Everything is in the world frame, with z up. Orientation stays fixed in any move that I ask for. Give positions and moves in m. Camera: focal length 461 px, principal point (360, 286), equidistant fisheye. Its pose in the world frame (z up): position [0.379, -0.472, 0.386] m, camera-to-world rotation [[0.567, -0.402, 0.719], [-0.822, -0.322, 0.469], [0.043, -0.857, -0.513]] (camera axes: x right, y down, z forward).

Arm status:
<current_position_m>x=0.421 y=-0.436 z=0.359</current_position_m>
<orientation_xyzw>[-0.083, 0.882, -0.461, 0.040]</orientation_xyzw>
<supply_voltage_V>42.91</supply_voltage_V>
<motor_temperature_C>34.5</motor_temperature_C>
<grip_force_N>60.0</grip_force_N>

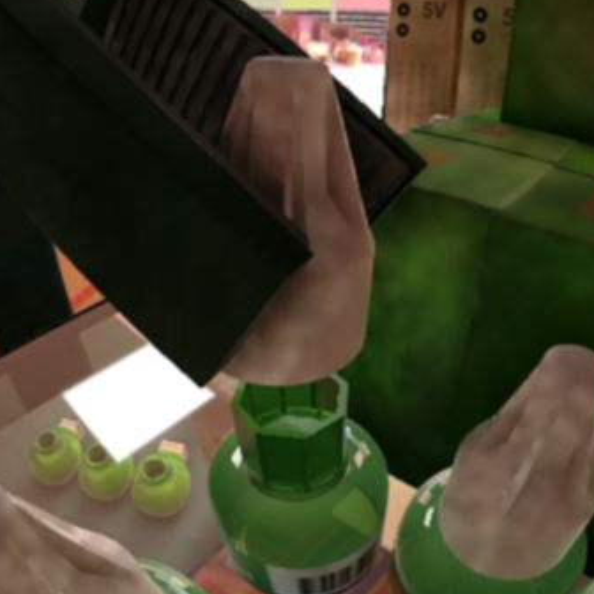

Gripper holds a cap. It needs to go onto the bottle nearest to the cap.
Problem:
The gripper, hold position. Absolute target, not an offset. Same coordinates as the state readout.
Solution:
x=0.421 y=-0.436 z=0.359
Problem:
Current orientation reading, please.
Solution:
[-0.083, 0.882, -0.461, 0.040]
